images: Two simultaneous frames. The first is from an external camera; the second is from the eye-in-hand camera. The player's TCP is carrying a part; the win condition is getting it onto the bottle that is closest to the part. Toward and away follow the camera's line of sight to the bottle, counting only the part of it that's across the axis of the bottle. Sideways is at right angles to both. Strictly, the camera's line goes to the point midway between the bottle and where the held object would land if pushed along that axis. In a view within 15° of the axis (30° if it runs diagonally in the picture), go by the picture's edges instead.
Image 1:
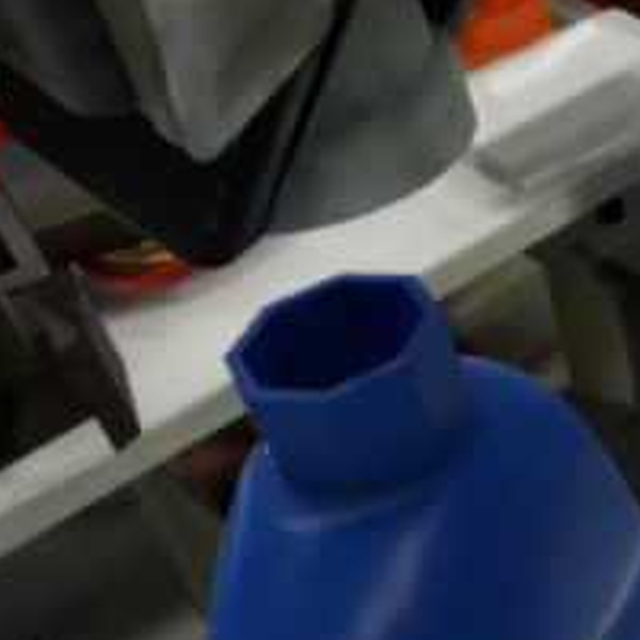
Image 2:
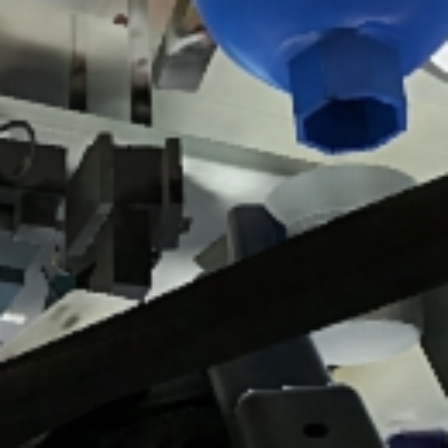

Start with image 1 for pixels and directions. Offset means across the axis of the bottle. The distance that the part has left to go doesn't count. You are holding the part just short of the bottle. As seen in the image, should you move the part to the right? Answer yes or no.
No
